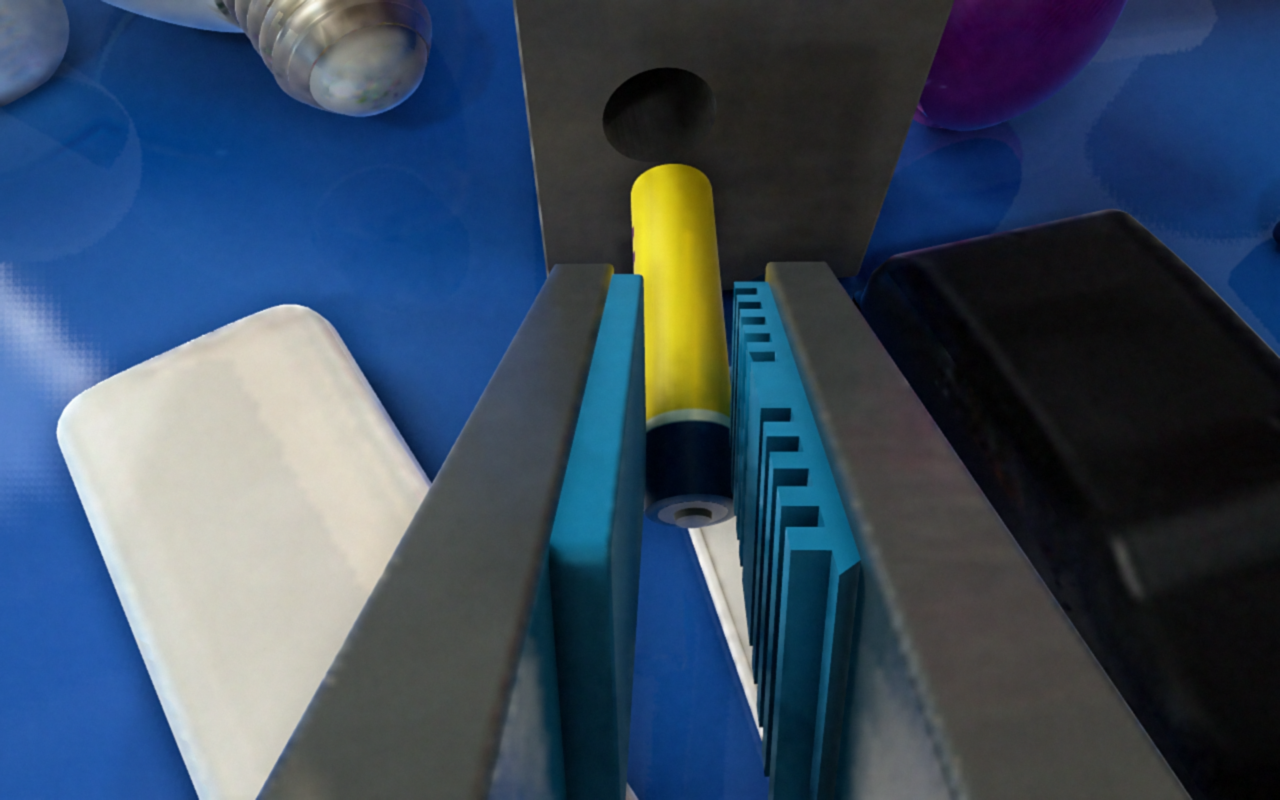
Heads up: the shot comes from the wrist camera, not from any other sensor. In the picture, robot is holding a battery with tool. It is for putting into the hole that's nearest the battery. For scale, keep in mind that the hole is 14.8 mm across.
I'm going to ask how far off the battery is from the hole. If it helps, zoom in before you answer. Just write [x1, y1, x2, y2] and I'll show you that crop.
[300, 0, 880, 580]
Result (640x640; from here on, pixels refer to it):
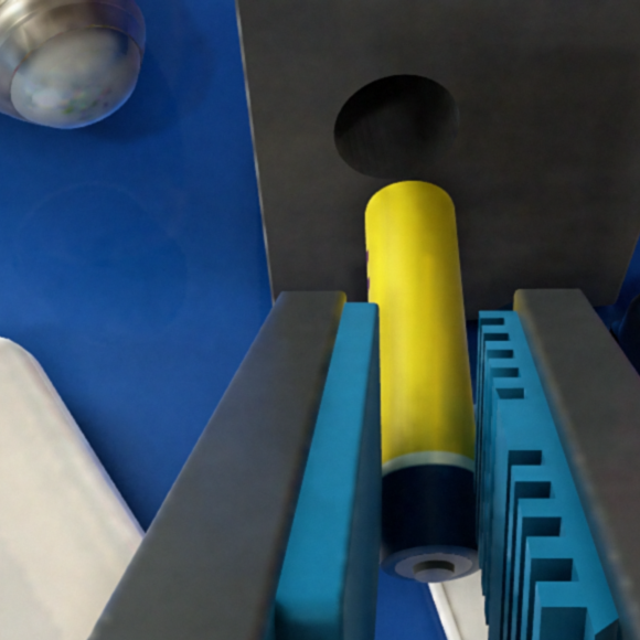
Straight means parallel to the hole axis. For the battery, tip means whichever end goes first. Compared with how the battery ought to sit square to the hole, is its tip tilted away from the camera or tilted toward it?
Toward it
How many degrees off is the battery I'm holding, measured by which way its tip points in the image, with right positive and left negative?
7.1°
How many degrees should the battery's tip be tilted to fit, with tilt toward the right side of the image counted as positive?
-7.1°
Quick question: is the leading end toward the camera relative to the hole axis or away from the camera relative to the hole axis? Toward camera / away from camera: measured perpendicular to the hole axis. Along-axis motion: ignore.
Away
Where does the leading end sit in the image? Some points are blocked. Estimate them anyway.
(409, 209)
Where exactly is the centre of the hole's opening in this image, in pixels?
(396, 129)
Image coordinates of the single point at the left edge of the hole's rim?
(335, 145)
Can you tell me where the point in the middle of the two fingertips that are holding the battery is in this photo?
(428, 411)
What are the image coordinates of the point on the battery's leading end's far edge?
(416, 238)
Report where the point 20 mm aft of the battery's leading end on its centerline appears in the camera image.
(419, 356)
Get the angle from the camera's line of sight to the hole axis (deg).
40.7 degrees
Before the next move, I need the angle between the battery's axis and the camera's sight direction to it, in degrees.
48.9 degrees
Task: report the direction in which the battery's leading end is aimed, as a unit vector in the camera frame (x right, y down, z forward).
[-0.03, -0.89, 0.46]
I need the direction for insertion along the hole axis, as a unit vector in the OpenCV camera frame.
[-0.14, -0.84, 0.52]
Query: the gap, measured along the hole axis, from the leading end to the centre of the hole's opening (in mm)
8.9 mm
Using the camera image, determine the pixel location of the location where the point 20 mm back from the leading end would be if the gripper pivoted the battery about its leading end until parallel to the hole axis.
(441, 346)
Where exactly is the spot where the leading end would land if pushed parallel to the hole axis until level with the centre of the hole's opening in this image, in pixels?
(397, 157)
